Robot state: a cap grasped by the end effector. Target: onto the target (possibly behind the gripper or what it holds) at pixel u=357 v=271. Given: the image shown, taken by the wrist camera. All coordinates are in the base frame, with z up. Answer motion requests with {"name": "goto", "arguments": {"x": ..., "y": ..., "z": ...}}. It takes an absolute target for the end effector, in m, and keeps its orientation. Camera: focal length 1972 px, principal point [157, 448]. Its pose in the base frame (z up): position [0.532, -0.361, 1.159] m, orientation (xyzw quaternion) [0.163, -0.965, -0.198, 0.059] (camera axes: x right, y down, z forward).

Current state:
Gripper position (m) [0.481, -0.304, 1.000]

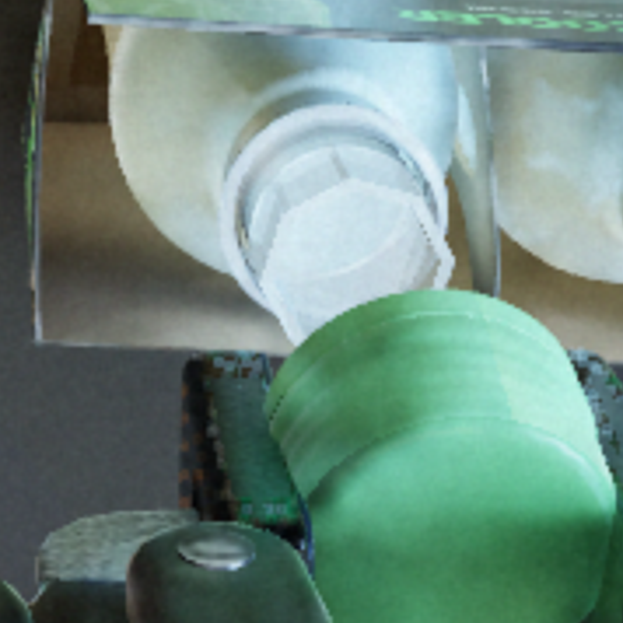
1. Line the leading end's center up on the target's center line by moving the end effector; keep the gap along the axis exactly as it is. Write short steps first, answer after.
Now at [0.481, -0.304, 1.000]
Move by [-0.004, 0.004, 0.000]
x: 0.481 - 0.004 = 0.477
y: -0.304 + 0.004 = -0.300
z: 1.000 + 0.000 = 1.000
=> {"name": "goto", "arguments": {"x": 0.477, "y": -0.300, "z": 1.000}}
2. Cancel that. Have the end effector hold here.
{"name": "goto", "arguments": {"x": 0.481, "y": -0.304, "z": 1.000}}
